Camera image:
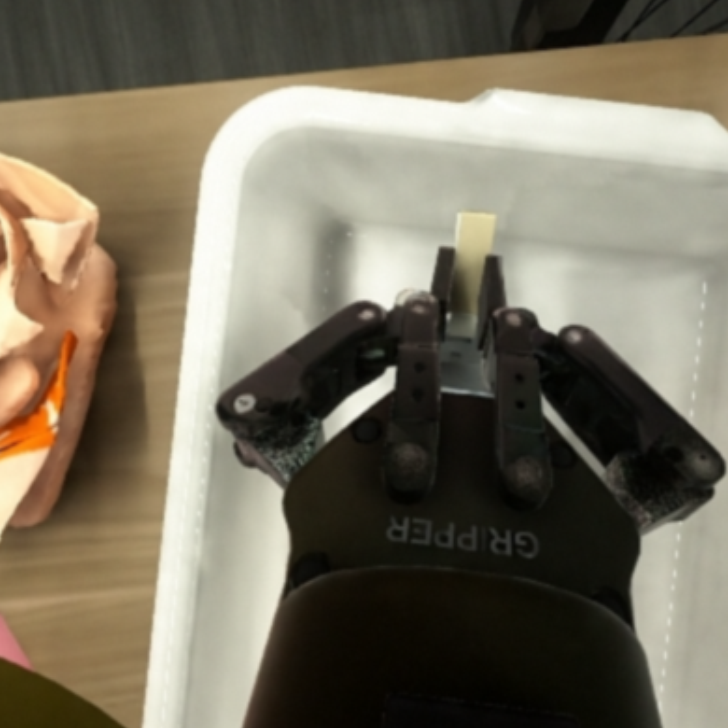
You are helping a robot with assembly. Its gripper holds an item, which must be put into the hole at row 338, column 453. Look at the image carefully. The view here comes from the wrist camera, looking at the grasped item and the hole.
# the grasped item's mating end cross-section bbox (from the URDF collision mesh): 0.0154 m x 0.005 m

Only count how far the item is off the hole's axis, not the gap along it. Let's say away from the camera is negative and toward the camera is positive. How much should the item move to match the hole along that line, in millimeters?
-4.0 mm
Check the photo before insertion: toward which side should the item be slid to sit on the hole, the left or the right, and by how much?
The left, 3.4 mm
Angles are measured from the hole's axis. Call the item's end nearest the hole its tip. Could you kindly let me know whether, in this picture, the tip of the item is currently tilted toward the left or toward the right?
The tip is tilted toward the right.
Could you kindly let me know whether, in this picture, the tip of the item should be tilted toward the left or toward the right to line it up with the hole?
The tip should be tilted toward the left.
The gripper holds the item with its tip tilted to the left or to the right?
The tip is tilted to the right.
